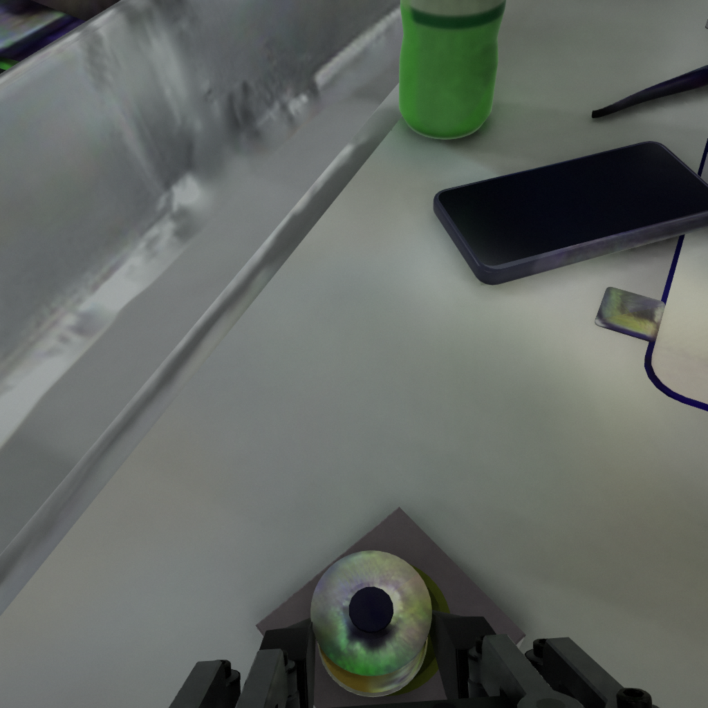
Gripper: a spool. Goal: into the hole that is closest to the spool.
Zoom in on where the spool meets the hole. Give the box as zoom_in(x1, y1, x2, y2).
zoom_in(240, 438, 510, 708)
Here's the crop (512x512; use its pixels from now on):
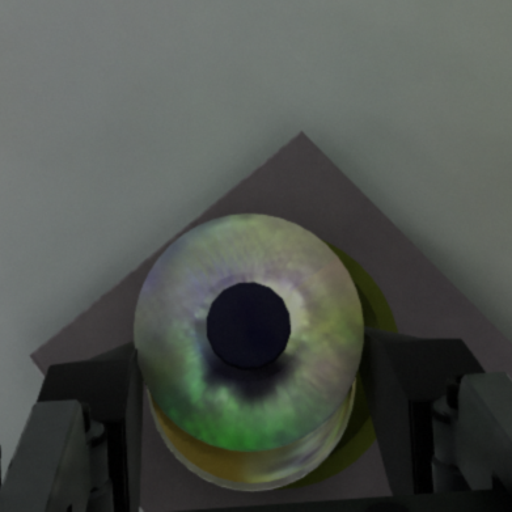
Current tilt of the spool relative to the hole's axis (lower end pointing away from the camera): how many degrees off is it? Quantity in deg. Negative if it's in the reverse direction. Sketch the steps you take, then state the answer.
If it were straight, the spool would be seen about 16° from end-on
It's seen about 16° from end-on
Its tail end leans 16 - 16 = 0°
Answer: 0
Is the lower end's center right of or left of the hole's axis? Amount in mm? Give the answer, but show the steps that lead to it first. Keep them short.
Lower end at (250, 376), hole at (274, 351)
Gap along the axis ≈ 11.8 mm
Pushed straight in, it lands at (252, 396)
Its miss has a component of 24.1 px left
Scale that way ≈ 5.28 px/mm
Offset = 24.1 / 5.28 = 4.6 mm
Answer: 4.6 mm left
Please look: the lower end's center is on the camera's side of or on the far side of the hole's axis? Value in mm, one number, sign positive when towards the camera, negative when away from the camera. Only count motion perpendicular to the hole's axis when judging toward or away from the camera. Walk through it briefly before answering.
Lower end at (250, 376), hole at (274, 351)
Gap along the axis ≈ 11.8 mm
Pushed straight in, it lands at (252, 396)
Its miss has a component of 44.5 px towards the camera
Scale that way ≈ 5.5 px/mm
Offset = 44.5 / 5.5 = 8.1 mm
Answer: 8.1
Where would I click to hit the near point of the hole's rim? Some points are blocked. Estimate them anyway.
(278, 470)
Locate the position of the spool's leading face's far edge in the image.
(248, 273)
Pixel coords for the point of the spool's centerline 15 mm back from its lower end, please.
(249, 350)
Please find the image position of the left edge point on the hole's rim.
(165, 353)
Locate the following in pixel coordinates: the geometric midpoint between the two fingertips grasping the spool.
(248, 343)
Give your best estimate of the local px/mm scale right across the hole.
5.2
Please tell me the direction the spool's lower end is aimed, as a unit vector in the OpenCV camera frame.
[0.04, 0.63, 0.77]
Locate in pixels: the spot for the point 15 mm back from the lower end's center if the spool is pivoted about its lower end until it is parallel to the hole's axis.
(249, 349)
